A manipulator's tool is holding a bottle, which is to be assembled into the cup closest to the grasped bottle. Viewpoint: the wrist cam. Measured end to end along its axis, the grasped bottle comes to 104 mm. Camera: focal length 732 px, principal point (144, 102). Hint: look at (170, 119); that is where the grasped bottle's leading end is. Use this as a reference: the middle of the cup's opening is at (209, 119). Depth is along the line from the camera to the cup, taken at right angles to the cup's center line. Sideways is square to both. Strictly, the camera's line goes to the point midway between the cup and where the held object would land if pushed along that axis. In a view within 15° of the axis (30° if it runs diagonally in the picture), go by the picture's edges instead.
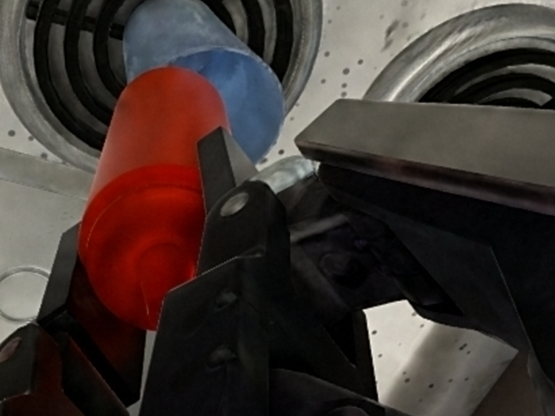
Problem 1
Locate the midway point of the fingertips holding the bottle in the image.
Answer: (166, 205)
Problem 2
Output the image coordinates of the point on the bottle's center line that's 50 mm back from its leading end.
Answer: (168, 184)
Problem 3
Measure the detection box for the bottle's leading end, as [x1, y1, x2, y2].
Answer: [114, 65, 226, 171]
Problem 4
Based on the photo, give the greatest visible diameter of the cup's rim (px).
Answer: 149 px
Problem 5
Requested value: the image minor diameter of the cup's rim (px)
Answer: 128 px
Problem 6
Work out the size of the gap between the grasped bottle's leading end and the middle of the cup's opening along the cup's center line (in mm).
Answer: 5.5 mm
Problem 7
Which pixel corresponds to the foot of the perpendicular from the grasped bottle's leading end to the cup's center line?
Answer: (214, 127)
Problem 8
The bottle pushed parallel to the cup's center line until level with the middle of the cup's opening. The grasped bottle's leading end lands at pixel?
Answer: (166, 111)
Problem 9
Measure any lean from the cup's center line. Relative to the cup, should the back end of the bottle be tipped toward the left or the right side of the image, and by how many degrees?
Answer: Toward the right side, 6 degrees
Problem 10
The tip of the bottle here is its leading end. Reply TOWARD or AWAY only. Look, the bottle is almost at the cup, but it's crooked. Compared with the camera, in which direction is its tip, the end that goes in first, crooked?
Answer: AWAY
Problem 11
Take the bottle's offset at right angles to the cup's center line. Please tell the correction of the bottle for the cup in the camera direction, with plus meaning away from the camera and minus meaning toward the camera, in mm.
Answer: +8.6 mm
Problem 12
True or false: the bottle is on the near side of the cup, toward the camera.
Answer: True
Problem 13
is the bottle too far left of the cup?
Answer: yes
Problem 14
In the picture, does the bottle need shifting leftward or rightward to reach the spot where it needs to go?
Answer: It needs shifting rightward.
